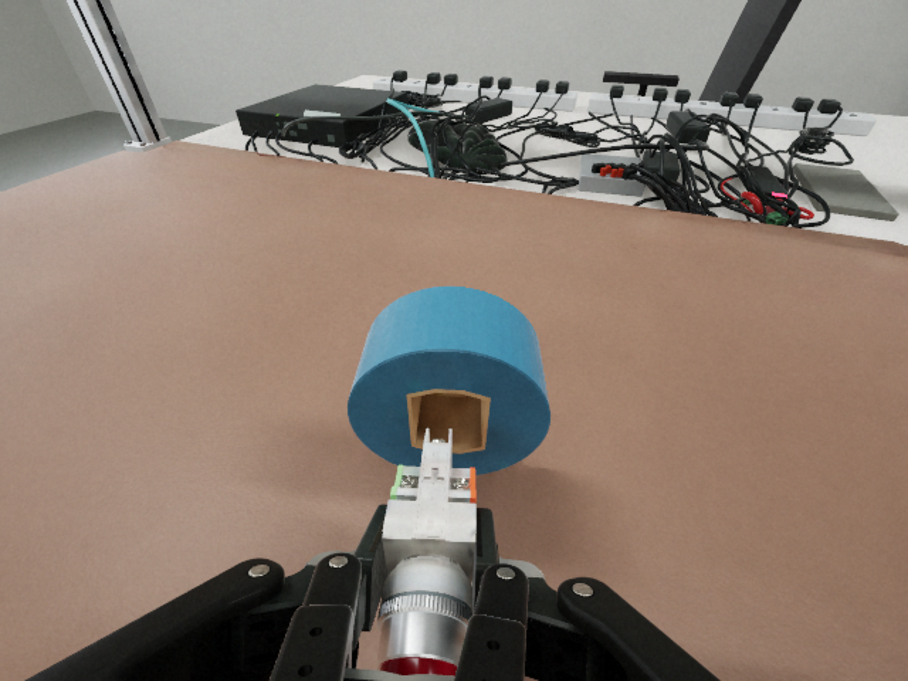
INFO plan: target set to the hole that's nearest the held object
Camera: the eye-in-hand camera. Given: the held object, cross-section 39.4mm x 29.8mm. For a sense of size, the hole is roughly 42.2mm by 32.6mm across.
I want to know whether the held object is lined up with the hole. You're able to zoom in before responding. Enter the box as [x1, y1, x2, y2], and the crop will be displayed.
[300, 261, 720, 681]
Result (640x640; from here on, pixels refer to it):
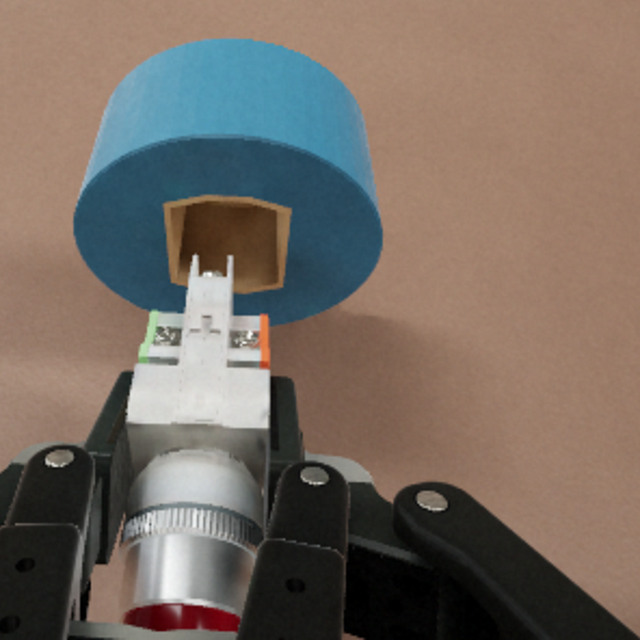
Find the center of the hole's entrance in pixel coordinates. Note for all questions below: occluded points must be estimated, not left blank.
[226, 248]
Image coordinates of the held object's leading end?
[213, 293]
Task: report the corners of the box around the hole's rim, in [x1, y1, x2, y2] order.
[170, 201, 284, 288]
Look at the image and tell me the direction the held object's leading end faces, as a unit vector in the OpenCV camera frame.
[0.04, -0.58, 0.81]
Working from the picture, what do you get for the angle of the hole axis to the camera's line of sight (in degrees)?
53°
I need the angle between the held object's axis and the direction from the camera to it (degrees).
51°
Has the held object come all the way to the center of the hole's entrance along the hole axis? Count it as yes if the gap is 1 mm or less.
No
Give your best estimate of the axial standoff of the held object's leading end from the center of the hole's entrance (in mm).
16.5 mm
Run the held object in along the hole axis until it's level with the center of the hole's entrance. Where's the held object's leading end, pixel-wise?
[217, 246]
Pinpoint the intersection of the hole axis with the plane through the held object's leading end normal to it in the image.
[223, 295]
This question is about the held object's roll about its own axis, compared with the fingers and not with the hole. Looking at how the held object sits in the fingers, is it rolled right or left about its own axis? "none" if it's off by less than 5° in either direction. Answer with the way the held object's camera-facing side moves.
none
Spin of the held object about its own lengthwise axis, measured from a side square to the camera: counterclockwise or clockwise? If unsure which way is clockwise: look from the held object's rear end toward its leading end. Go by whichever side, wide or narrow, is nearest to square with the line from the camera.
Counterclockwise
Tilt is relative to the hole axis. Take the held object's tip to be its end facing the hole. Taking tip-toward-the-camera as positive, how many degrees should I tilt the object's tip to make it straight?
6 degrees
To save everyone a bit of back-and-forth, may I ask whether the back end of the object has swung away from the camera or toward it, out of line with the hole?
Toward
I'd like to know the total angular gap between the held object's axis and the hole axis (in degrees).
6°
